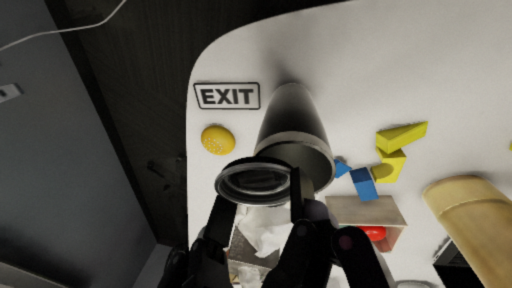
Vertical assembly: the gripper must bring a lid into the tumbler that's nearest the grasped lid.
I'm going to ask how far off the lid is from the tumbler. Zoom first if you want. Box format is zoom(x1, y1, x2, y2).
zoom(140, 68, 360, 288)
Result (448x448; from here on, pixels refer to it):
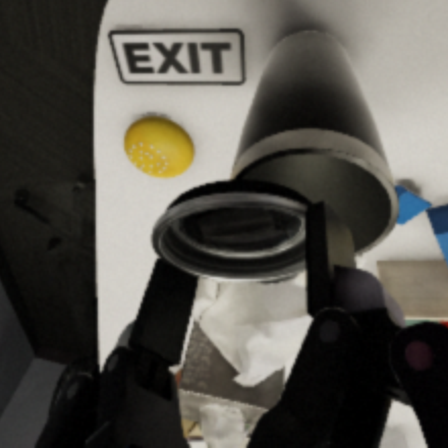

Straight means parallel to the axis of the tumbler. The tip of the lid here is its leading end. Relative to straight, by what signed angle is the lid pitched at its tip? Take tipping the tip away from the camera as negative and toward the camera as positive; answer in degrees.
+10°

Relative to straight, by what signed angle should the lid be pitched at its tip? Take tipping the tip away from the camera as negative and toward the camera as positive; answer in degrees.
-10°

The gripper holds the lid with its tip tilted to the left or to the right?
The tip is tilted to the left.

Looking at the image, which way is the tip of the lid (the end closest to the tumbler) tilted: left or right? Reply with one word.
left

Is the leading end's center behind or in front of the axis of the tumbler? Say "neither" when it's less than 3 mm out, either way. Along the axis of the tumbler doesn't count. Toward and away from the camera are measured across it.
neither

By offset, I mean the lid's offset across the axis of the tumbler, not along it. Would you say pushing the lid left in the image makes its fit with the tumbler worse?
Yes

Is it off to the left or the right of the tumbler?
left
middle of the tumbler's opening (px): (307, 214)
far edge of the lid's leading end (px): (242, 255)
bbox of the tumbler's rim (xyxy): [232, 154, 391, 259]
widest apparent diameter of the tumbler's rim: 160 px
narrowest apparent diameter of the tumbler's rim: 105 px
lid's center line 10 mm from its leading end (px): (241, 245)
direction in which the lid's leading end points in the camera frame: [0.01, -0.76, 0.65]
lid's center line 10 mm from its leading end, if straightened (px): (238, 243)
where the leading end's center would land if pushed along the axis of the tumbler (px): (244, 210)
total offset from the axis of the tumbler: 27 mm
